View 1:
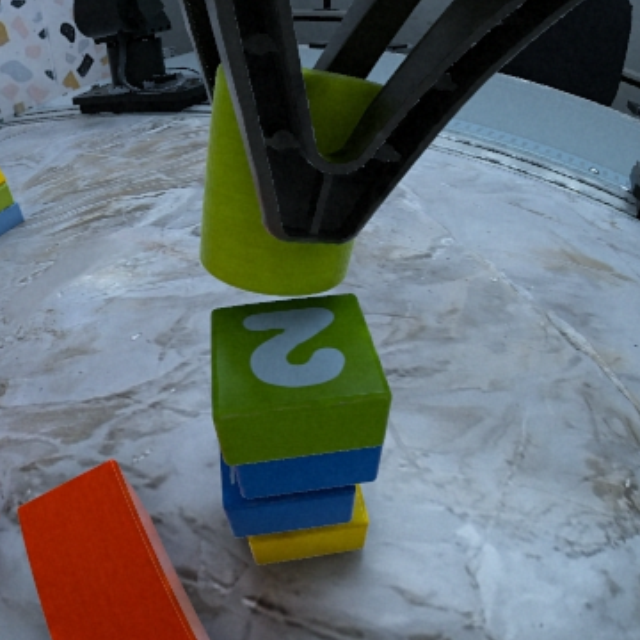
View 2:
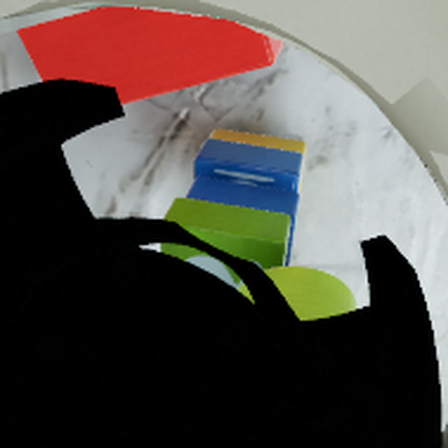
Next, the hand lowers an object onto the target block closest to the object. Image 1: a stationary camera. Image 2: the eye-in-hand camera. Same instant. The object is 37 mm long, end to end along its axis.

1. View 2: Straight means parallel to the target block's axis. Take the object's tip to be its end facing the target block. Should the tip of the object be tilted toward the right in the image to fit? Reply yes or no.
yes
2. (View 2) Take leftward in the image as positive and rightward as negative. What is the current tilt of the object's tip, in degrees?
7°
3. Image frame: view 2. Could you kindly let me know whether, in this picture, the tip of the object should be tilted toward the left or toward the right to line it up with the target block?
The tip should be tilted toward the right.
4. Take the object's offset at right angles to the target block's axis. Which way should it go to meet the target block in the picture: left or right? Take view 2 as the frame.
Left
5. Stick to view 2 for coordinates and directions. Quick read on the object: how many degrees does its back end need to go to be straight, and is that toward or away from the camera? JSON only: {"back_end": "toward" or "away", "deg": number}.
{"back_end": "toward", "deg": 11}
